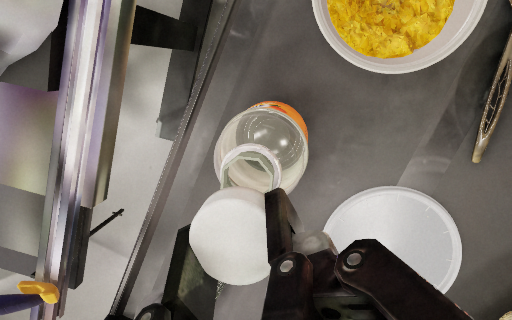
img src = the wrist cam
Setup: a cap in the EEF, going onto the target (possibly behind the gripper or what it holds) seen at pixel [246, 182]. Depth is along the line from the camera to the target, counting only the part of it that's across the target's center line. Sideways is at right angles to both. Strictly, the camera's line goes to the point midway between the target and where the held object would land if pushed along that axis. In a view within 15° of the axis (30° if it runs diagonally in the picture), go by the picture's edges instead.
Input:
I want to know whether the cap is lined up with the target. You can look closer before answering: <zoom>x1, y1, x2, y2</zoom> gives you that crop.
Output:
<zoom>140, 80, 340, 280</zoom>
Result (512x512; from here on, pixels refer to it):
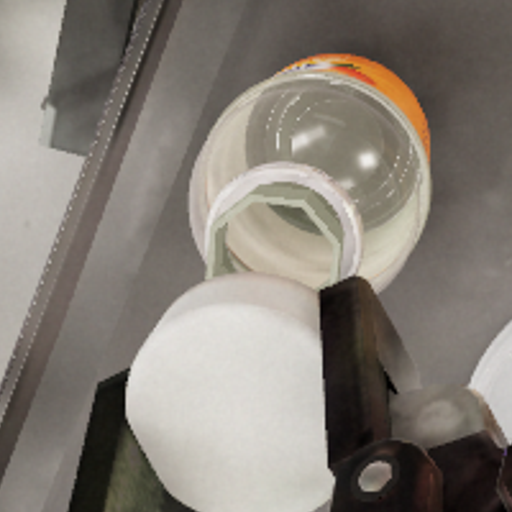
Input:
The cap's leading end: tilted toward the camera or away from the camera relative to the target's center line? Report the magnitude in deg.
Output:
toward, 3°
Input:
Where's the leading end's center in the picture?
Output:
[259, 378]
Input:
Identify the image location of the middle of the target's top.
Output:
[272, 261]
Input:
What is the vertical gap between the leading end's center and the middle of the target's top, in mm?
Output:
58 mm
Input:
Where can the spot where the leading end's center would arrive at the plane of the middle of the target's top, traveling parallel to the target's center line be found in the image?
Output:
[304, 270]
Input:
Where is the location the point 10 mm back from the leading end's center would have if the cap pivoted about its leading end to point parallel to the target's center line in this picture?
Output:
[247, 404]
